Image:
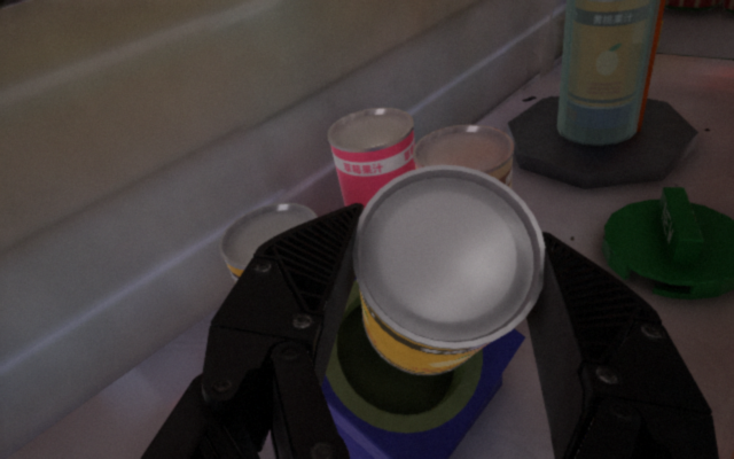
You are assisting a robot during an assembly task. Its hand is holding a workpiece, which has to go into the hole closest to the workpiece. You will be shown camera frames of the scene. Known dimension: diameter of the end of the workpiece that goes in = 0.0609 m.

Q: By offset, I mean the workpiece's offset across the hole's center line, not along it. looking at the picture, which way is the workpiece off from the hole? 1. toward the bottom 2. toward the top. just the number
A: 2
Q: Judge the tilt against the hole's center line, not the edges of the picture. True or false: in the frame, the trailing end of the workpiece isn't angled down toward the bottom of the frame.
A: False
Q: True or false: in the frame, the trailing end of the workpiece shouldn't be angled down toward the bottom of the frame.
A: True
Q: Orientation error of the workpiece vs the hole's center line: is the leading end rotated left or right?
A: right
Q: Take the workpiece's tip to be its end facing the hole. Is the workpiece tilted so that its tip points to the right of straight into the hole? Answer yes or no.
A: yes
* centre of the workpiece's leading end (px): (424, 311)
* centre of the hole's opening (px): (403, 344)
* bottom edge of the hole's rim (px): (405, 415)
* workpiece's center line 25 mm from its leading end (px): (428, 299)
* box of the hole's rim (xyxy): [337, 282, 467, 414]
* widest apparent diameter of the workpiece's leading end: 126 px
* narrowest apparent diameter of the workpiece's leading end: 121 px
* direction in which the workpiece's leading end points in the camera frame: [0.02, 0.36, 0.93]
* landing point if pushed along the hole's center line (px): (421, 314)
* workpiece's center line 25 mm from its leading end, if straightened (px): (437, 294)
